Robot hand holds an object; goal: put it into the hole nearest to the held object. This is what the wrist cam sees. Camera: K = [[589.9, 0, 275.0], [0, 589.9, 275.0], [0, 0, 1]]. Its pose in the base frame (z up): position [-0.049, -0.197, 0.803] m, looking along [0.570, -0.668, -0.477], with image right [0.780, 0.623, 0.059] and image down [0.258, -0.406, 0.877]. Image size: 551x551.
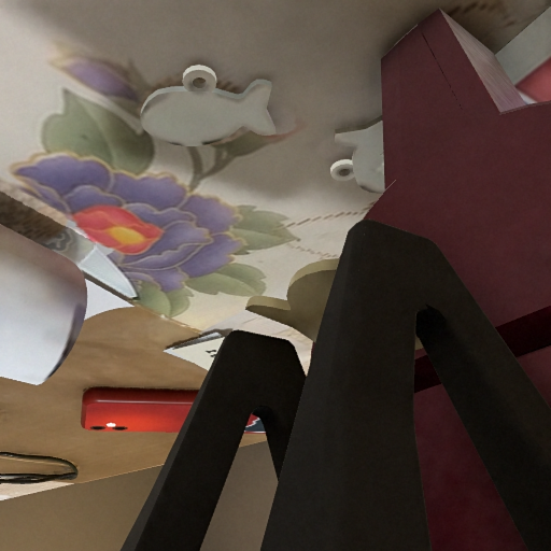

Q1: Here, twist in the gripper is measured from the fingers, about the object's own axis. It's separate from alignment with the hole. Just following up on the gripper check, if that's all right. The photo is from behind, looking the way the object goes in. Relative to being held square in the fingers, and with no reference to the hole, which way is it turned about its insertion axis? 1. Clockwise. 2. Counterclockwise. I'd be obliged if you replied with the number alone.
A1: 1
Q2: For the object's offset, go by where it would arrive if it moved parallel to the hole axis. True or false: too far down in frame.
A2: True
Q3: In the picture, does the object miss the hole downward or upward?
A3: It misses downward in the picture.
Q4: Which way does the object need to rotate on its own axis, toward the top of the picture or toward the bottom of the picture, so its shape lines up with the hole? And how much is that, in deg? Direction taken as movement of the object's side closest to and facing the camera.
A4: 13.9° up
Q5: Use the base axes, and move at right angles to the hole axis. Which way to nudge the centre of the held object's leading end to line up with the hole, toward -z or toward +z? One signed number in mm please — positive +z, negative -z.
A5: 1.1
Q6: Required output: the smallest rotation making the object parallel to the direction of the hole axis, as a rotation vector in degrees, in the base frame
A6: [0, 14, -6]
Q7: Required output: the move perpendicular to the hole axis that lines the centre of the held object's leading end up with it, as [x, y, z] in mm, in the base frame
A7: [0.0, 6.6, 1.1]
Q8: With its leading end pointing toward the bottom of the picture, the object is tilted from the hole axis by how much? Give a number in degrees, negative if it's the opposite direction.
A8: 8.3
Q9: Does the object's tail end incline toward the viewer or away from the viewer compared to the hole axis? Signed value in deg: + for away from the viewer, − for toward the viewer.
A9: 13.3
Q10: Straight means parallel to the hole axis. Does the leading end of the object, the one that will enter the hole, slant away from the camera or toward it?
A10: toward
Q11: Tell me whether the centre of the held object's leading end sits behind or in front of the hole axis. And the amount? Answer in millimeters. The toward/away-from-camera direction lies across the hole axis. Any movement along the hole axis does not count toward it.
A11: 6.1 mm behind
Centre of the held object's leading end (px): (418,344)
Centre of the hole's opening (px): (484,350)
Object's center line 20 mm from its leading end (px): (334,302)
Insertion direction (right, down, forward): [0.78, 0.26, 0.57]
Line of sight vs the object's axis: 53.9°
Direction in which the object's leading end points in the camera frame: [0.83, 0.42, 0.36]
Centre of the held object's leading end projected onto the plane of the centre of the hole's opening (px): (454,355)
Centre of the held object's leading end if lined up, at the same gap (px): (448,338)
